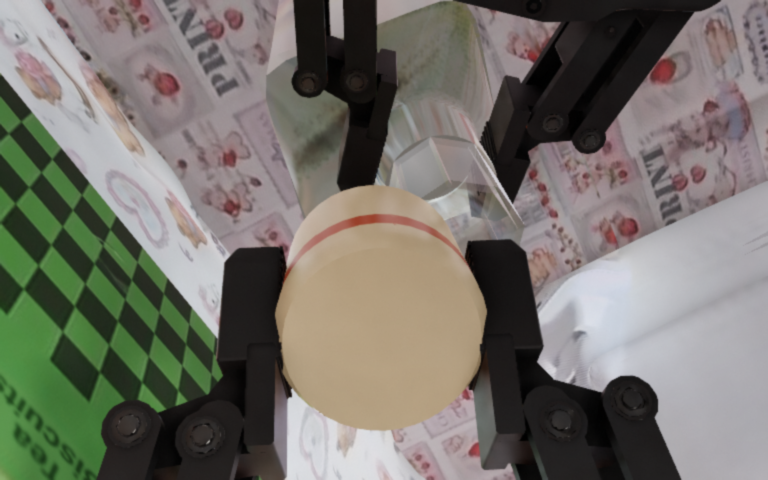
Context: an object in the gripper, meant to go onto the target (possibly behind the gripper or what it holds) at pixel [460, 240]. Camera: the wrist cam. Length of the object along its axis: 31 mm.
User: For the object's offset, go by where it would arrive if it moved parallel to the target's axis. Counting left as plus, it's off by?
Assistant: 16.6 mm
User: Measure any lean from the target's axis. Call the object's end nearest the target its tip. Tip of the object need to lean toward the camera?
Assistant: Yes
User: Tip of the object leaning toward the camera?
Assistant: No
